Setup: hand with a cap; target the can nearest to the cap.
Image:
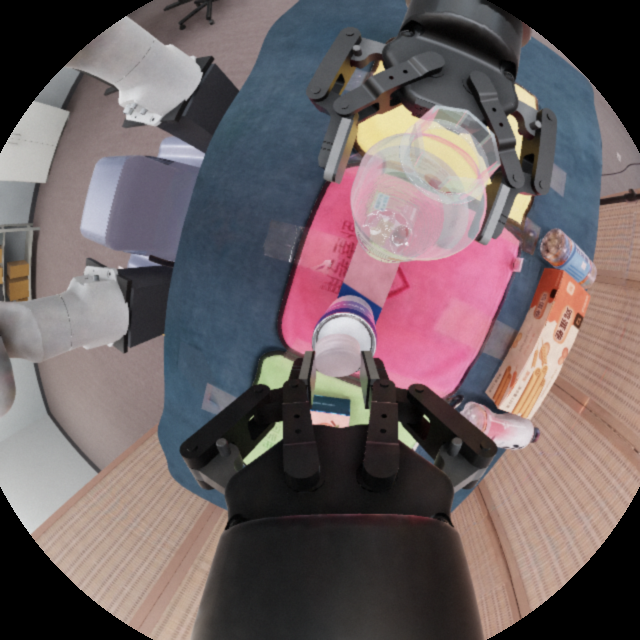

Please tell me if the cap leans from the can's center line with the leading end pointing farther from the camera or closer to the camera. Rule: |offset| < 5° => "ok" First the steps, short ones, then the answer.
Leading end at (337, 348)
10 mm back along its center line: (337, 359)
If it were straight, that would be at (335, 353)
The difference has a component of 6.5 px farther from the camera
At about 1.34 px/mm, that's 6.5 / 1.34 = 4.9 mm
Its tail end leans asin(4.9 / 10) = 29° that way, so its leading end points closer to the camera
=> closer
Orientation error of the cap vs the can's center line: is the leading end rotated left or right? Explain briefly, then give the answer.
Leading end at (337, 348)
10 mm back along its center line: (337, 359)
If it were straight, that would be at (335, 353)
The difference has a component of 3.6 px right
At about 1.45 px/mm, that's 3.6 / 1.45 = 2.5 mm
Its tail end leans asin(2.5 / 10) = 14° that way, so its leading end points left
=> left
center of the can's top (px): (343, 343)
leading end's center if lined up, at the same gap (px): (342, 351)
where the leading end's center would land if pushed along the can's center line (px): (339, 341)
